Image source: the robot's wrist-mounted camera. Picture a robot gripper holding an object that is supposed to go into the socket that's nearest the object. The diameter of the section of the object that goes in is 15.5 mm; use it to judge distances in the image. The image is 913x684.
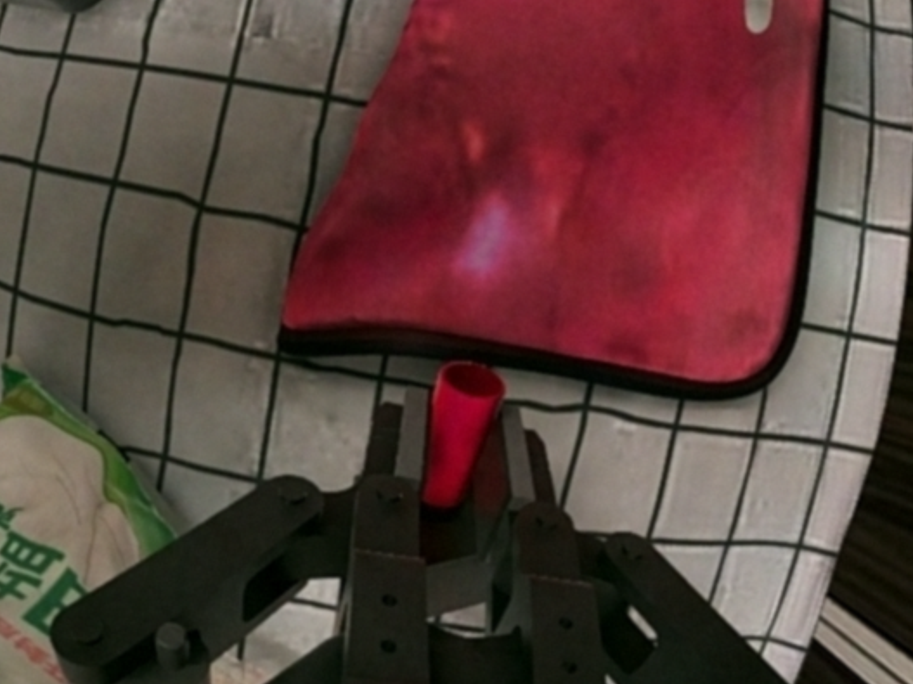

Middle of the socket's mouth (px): (436,499)
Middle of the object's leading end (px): (438,491)
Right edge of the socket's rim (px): (465,509)
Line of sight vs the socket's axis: 44 deg
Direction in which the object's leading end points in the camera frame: [-0.23, 0.90, 0.36]
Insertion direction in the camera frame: [-0.22, 0.87, 0.44]
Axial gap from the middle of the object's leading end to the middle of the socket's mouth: 3.1 mm
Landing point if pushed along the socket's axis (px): (435,498)
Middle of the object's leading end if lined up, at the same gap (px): (438,492)
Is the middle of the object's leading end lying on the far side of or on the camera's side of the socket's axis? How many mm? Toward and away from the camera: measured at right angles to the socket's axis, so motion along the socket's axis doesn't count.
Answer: 0.2 mm to the far side
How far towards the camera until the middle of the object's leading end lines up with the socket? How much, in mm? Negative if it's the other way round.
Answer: +0.2
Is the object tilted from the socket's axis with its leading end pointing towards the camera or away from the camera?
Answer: Towards
